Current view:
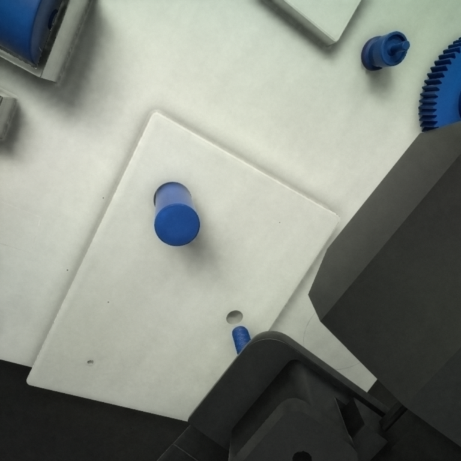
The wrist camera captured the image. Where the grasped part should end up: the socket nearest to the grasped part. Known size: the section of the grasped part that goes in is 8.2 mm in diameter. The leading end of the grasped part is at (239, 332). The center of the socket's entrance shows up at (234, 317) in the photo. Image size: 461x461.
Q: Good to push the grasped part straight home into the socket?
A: Yes. It's lined up and straight, so slide it straight in.
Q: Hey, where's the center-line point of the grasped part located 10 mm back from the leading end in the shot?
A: (244, 345)
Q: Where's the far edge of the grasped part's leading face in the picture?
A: (242, 338)
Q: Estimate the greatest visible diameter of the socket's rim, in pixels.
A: 17
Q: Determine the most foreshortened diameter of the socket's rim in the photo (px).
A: 14
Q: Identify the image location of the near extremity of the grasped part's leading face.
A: (237, 326)
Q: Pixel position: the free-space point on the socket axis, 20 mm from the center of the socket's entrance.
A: (243, 342)
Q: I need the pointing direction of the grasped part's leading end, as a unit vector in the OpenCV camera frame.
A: [-0.18, -0.32, 0.93]
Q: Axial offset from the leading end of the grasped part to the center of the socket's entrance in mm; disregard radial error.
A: 12.0 mm
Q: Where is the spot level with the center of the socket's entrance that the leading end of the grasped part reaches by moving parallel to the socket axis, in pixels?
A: (234, 318)
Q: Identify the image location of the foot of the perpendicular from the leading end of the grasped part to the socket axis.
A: (239, 331)
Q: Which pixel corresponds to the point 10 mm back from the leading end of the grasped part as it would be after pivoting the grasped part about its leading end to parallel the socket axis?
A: (244, 345)
